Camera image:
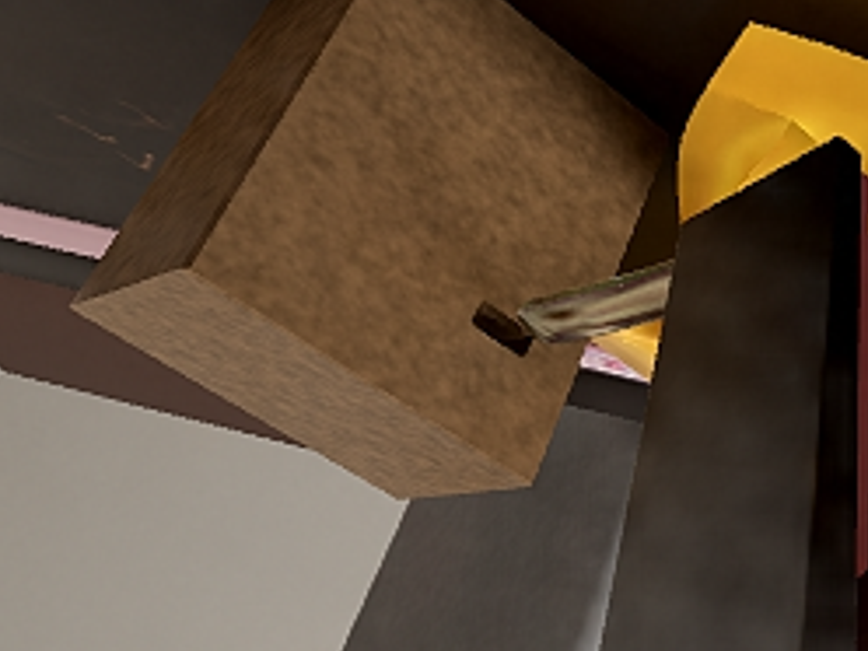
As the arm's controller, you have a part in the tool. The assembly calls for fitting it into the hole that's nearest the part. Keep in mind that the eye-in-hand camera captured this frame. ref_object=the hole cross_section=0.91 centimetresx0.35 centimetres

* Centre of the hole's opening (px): (503, 329)
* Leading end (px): (528, 326)
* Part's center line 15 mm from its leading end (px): (605, 308)
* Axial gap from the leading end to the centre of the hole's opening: 3.0 mm
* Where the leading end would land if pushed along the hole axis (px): (514, 329)
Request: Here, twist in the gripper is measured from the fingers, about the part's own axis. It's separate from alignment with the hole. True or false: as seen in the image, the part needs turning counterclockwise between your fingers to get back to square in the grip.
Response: True
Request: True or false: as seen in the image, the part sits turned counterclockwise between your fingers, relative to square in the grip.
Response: False
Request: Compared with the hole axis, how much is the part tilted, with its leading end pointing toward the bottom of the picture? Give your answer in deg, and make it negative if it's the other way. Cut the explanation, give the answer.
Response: 0.6
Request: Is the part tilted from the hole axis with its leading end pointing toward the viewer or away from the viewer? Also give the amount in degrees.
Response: 1.2 degrees toward
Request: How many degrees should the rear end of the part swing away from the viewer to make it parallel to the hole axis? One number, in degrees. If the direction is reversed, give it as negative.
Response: -1.2
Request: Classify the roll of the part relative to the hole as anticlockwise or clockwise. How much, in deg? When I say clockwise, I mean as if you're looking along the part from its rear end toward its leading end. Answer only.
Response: 11.6 degrees clockwise
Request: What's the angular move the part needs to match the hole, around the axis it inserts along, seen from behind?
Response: 11.6 degrees counterclockwise
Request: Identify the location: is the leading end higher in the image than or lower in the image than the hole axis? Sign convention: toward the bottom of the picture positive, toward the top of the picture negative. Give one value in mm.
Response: 0.3
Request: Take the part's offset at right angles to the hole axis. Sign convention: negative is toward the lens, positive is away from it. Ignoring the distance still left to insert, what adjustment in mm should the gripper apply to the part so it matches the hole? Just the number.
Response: -1.7
